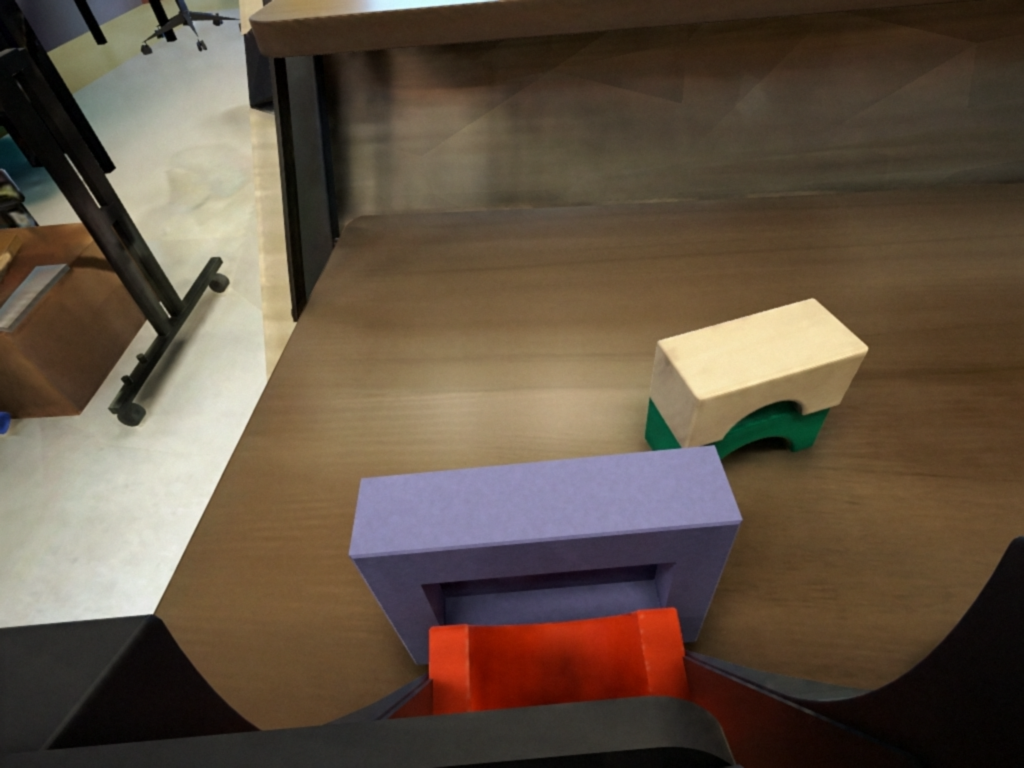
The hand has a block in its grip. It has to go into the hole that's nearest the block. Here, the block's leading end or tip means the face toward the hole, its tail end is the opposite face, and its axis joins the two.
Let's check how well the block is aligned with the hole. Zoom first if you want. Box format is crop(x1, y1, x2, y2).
crop(360, 328, 800, 768)
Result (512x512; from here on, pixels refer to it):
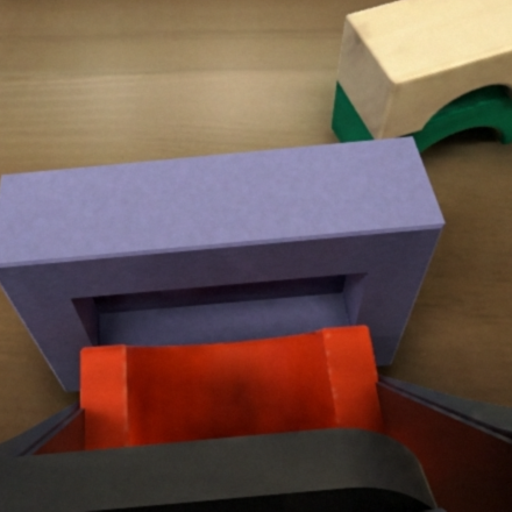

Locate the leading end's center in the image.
[223, 340]

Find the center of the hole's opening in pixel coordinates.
[221, 318]

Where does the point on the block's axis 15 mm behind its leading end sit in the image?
[229, 416]

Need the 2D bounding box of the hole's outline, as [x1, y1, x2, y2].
[70, 272, 368, 357]

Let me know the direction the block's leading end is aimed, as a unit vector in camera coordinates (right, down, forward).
[-0.06, -0.89, 0.46]

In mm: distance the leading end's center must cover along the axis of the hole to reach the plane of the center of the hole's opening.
6 mm

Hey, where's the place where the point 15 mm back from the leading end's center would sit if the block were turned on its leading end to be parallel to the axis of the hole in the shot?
[230, 412]

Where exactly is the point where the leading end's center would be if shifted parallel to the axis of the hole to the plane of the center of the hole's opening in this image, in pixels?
[220, 314]

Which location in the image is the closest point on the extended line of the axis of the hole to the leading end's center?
[224, 344]

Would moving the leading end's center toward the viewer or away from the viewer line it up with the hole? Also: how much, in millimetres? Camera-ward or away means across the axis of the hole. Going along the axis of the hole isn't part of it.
Away, 2 mm

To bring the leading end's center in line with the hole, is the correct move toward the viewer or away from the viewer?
Away

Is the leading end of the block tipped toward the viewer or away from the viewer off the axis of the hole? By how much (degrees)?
Toward, 17°

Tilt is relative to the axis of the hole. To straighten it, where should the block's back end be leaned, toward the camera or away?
It should be leaned toward the camera.

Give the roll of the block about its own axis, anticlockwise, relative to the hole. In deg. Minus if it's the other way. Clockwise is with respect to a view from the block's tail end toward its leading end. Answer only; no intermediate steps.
-1

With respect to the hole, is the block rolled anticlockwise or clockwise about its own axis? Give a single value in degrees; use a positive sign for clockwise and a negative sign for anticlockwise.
1

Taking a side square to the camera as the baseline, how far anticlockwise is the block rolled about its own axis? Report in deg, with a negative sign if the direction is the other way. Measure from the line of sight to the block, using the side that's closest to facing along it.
-1
